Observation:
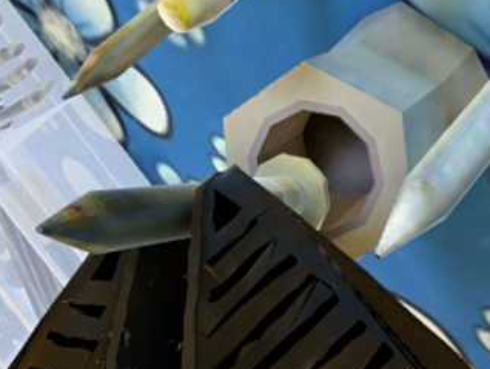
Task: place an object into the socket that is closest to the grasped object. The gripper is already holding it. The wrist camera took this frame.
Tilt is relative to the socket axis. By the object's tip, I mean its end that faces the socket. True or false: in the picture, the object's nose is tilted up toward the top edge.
False
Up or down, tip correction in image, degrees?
Up 9°
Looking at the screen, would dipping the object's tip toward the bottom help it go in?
No
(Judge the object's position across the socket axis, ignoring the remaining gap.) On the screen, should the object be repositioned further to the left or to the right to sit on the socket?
It should be repositioned further to the right.
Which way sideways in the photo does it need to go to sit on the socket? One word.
right
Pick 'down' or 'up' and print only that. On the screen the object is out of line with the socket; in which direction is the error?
down
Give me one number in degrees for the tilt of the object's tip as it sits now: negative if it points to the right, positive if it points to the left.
-5°
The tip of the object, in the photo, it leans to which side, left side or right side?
right
